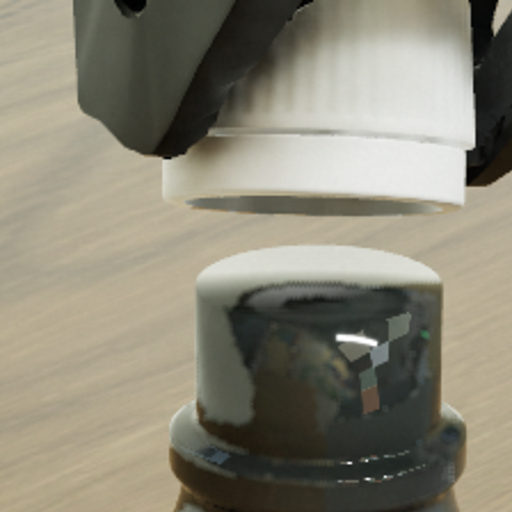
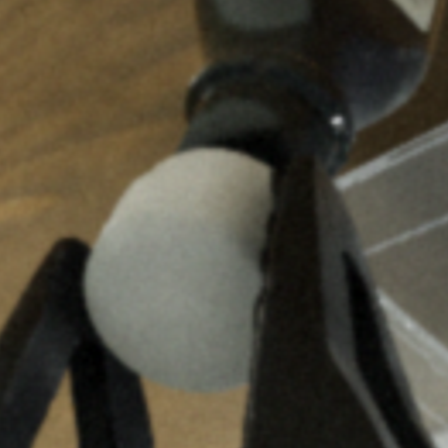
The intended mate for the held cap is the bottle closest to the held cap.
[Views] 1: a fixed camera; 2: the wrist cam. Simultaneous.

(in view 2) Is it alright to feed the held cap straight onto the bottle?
No. Tilt the held cap's tail end 22.6 degrees away from the camera, pivoting on its leading end. Move the held cap 0.001 m right and 0.001 m towards the camera. Then slide it straight on.

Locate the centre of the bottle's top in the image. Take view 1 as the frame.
(319, 284)

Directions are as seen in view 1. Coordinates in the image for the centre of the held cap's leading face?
(313, 206)

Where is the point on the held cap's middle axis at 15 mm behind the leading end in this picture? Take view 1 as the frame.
(317, 51)

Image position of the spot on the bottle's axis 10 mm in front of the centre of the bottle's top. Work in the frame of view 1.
(319, 186)

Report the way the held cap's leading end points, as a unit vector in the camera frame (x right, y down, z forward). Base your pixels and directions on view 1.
[-0.03, 1.00, -0.02]

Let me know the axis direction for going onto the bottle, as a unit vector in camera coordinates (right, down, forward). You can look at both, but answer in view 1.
[-0.02, 0.93, 0.37]

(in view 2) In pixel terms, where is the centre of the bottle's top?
(240, 193)

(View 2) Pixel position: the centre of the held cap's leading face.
(219, 235)

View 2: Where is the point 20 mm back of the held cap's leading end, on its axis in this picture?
(186, 306)

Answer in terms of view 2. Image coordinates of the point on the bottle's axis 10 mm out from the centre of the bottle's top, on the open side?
(220, 242)

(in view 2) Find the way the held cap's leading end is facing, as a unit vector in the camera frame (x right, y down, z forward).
[0.28, -0.48, 0.83]

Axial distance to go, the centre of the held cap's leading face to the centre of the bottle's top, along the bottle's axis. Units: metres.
0.008 m

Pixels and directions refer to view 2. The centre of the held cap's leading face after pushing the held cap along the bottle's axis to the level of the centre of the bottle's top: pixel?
(235, 195)

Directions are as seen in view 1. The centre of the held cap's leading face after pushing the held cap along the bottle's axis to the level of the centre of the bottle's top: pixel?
(312, 287)

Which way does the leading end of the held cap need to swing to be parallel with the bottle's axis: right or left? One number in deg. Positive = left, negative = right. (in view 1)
-1.1
